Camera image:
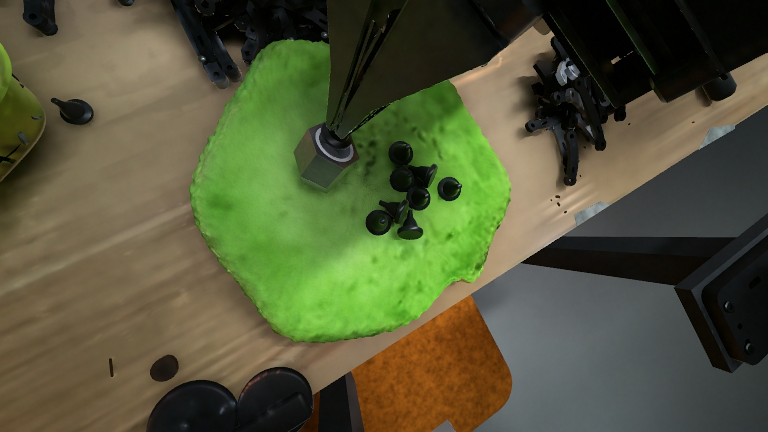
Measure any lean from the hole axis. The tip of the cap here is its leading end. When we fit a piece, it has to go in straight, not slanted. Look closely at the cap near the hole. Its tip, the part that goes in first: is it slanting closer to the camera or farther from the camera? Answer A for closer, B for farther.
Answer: B

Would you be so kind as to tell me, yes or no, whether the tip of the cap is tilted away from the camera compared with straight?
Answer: Yes

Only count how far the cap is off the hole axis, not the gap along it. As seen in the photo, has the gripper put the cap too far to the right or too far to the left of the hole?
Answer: It has put it too far to the left.

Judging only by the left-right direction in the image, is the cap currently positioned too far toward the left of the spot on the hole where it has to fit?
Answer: Yes

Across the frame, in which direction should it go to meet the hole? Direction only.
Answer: right
